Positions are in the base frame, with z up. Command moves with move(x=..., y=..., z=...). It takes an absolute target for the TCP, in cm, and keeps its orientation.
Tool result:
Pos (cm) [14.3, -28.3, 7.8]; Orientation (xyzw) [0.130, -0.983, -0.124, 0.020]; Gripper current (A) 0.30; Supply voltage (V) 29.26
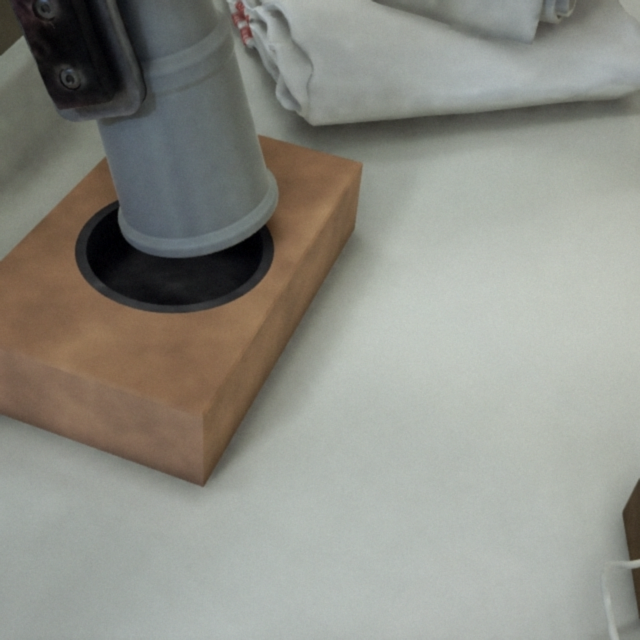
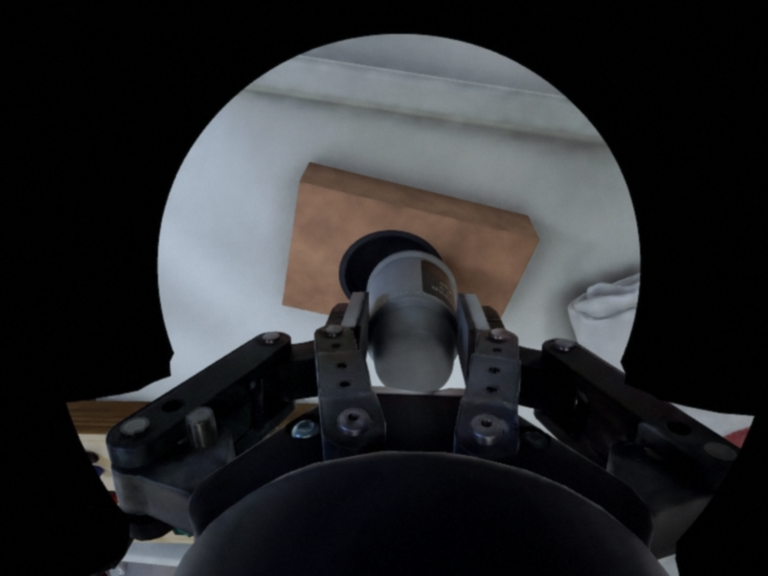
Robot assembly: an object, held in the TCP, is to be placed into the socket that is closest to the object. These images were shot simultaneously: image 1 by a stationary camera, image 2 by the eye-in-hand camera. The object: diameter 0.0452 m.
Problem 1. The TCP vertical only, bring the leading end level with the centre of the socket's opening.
move(x=14.3, y=-28.3, z=7.2)
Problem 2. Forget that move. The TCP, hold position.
move(x=14.3, y=-28.3, z=7.8)
